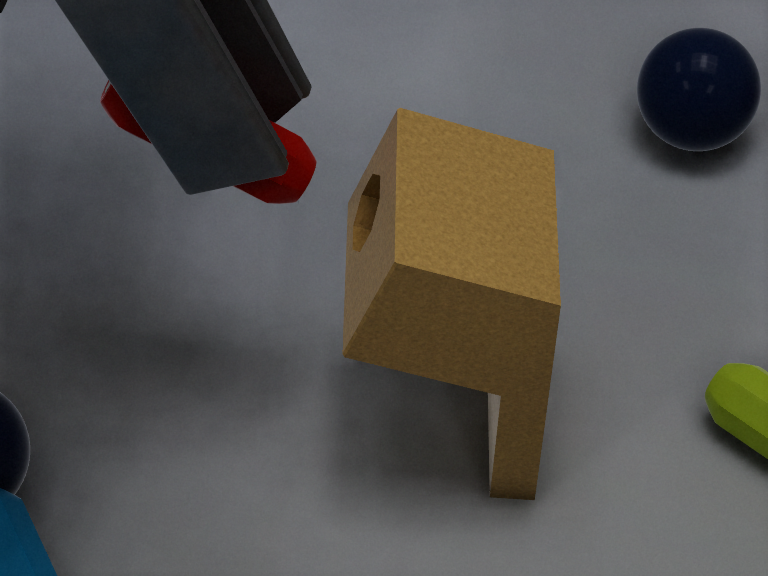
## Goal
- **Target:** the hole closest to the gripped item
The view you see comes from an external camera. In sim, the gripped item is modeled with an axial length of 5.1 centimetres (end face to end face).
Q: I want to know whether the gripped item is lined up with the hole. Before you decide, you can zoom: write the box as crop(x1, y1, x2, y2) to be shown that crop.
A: crop(210, 130, 400, 320)
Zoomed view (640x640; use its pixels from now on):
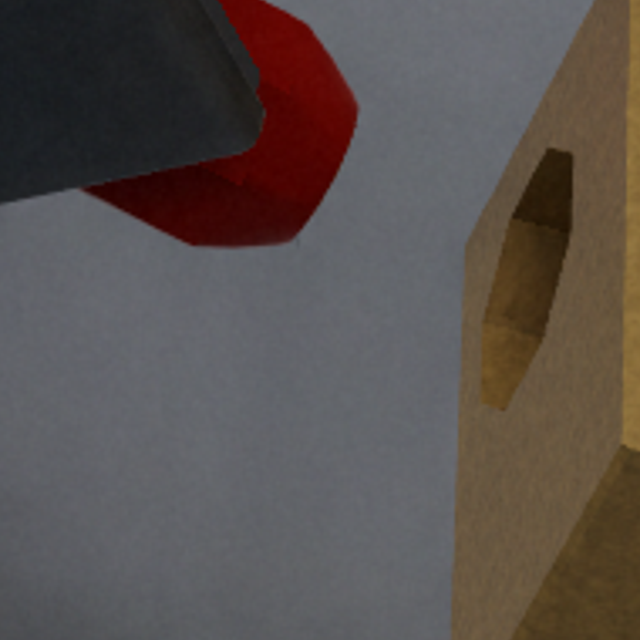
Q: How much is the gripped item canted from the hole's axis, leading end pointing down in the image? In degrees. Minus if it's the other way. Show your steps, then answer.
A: Leading end at (322,174)
10 mm back along its center line: (194,107)
If it were straight, that would be at (183,137)
The difference has a component of 31.3 px up in the image
At about 14.64 px/mm, that's 31.3 / 14.64 = 2.1 mm
Its tail end leans asin(2.1 / 10) = 12° that way, so its leading end points down in the image
=> +12
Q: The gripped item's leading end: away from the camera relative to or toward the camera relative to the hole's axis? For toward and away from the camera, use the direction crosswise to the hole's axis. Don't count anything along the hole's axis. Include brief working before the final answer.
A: Leading end at (322,174), hole at (526,278)
Gap along the axis ≈ 14.8 mm
Pushed straight in, it lands at (525,228)
Its miss has a component of 13.8 px away from the camera
Scale that way ≈ 3.42 px/mm
Offset = 13.8 / 3.42 = 4.0 mm
=> Away
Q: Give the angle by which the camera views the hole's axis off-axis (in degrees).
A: 76 degrees
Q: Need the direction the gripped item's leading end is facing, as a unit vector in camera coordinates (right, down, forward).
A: [0.87, 0.44, 0.23]
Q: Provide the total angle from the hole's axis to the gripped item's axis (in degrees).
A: 12 degrees
